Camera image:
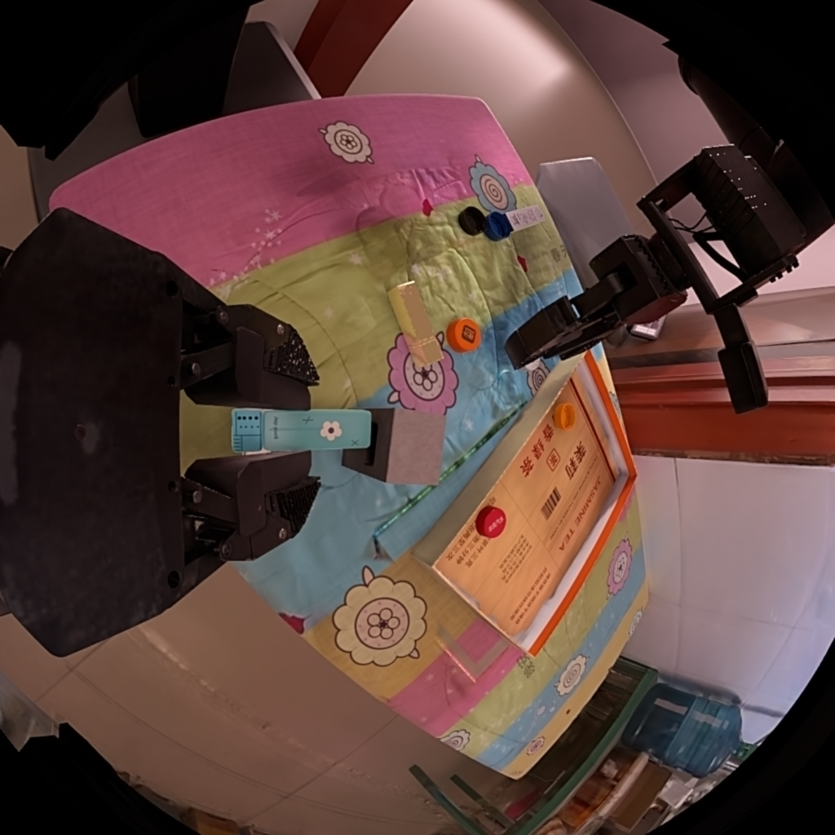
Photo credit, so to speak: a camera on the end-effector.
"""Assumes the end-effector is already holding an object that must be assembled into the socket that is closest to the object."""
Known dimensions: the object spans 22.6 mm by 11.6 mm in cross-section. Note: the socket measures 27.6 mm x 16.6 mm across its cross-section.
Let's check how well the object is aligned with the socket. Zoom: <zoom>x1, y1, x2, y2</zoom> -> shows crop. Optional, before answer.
<zoom>230, 320, 450, 540</zoom>
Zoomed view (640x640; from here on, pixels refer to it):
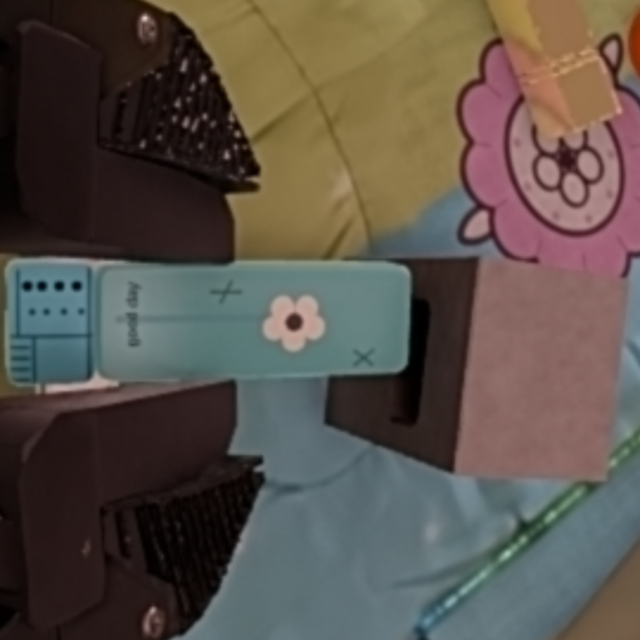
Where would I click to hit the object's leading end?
(402, 316)
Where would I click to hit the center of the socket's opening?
(407, 361)
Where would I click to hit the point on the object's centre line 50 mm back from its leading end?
(168, 320)
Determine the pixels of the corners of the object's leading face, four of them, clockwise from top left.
(394, 263), (415, 267), (411, 371), (391, 362)
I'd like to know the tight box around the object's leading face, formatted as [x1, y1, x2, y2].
[391, 263, 415, 371]
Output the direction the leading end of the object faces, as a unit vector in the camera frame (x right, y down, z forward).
[0.85, 0.00, 0.53]
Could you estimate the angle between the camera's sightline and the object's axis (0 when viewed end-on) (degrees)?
66°
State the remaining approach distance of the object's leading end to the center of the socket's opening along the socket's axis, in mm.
3.5 mm
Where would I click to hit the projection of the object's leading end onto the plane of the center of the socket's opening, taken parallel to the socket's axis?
(417, 318)
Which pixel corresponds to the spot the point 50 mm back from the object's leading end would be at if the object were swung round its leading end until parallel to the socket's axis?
(171, 287)
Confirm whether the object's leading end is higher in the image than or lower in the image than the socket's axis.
higher
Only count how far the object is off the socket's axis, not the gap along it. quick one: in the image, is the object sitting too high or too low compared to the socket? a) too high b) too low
a
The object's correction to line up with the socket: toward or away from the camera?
Away
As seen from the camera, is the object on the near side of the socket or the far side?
near
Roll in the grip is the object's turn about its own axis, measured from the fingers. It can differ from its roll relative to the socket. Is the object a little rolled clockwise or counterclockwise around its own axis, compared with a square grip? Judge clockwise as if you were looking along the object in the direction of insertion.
clockwise
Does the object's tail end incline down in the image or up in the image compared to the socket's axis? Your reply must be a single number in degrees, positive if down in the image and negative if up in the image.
7
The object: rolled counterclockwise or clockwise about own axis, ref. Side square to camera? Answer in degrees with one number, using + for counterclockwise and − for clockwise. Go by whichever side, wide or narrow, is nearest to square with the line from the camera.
-8
